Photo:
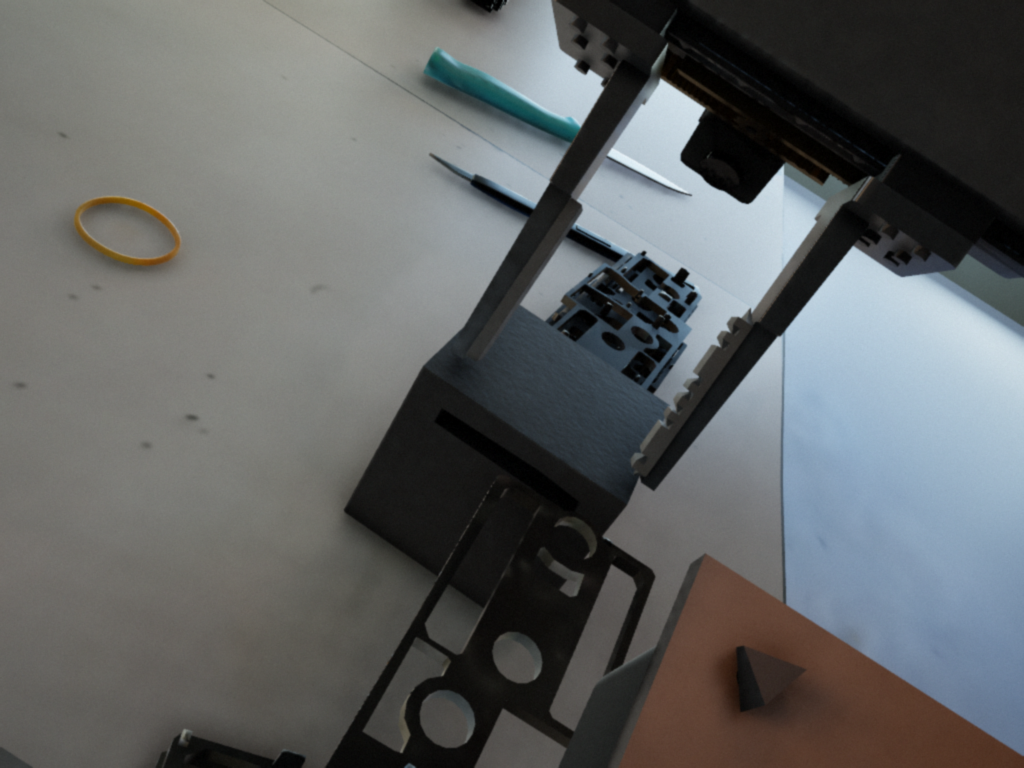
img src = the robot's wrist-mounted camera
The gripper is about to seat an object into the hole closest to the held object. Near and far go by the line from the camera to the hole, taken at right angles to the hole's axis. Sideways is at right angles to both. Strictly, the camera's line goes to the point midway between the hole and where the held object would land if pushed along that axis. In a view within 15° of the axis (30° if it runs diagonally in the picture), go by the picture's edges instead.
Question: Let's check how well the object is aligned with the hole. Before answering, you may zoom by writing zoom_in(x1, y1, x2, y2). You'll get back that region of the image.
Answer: zoom_in(350, 238, 880, 768)
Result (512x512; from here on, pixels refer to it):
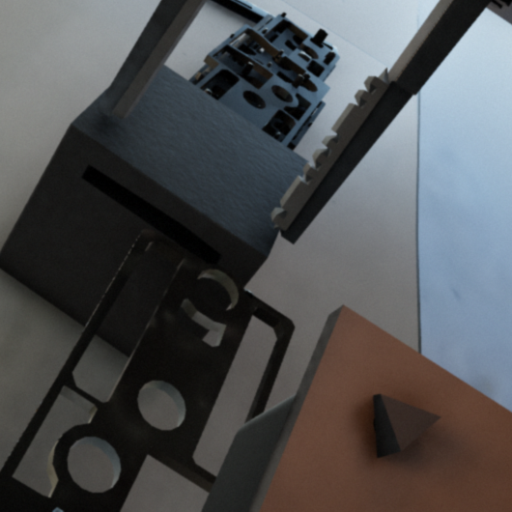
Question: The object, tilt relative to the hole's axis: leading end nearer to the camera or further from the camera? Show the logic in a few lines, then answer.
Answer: If it were straight, the object would be seen about 37° from end-on
It's seen about 49° from end-on
Its rear end leans 49 - 37 = 12° further from the camera, so its leading end points nearer to the camera
=> Nearer
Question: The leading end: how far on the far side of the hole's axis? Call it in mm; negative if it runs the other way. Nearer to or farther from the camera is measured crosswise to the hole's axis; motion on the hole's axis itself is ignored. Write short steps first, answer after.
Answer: Leading end at (220, 271), hole at (152, 215)
Gap along the axis ≈ 20.4 mm
Pushed straight in, it lands at (243, 224)
Its miss has a component of 39.1 px nearer to the camera
Scale that way ≈ 3.4 px/mm
Offset = 39.1 / 3.4 = 11.5 mm
=> -11.5
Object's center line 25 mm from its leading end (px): (179, 358)
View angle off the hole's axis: 36°
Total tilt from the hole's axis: 12°
